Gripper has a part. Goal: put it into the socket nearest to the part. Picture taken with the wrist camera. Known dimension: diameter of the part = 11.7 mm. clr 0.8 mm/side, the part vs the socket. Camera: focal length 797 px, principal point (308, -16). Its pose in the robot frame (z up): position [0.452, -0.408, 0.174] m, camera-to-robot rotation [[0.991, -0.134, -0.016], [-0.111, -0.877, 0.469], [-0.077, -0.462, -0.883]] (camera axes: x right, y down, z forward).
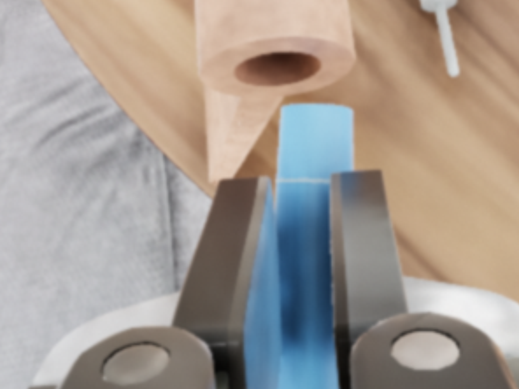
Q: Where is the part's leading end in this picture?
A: (316, 108)

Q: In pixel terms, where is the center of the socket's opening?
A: (277, 69)

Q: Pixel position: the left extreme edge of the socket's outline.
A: (233, 74)

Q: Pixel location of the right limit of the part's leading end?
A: (352, 109)

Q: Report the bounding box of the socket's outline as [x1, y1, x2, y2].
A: [233, 51, 321, 86]

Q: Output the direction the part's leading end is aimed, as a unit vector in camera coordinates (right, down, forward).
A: [0.03, -0.96, 0.28]

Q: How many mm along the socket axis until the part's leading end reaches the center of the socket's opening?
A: 7.8 mm

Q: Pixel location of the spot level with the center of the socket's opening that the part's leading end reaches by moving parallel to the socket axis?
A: (310, 58)

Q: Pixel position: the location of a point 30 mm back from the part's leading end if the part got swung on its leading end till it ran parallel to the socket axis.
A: (344, 334)

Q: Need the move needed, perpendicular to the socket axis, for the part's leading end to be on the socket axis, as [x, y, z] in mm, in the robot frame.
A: [-5.2, 0.0, -2.7]

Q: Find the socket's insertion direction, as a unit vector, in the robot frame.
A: [0.00, 1.00, 0.00]

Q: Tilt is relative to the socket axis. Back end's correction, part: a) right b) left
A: a

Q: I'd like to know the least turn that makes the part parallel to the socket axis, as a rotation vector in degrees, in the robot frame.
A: [-12, 0, 9]

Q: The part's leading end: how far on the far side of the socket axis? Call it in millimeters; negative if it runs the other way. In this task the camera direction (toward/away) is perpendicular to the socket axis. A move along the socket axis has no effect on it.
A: -3.0

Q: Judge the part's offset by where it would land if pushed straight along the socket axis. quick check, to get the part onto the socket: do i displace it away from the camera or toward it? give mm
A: away from the camera, 3.0 mm

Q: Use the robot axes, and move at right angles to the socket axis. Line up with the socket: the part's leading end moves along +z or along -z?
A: -z

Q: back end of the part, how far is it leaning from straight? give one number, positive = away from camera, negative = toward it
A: +12.1°

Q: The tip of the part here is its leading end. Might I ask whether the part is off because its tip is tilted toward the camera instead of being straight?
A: Yes
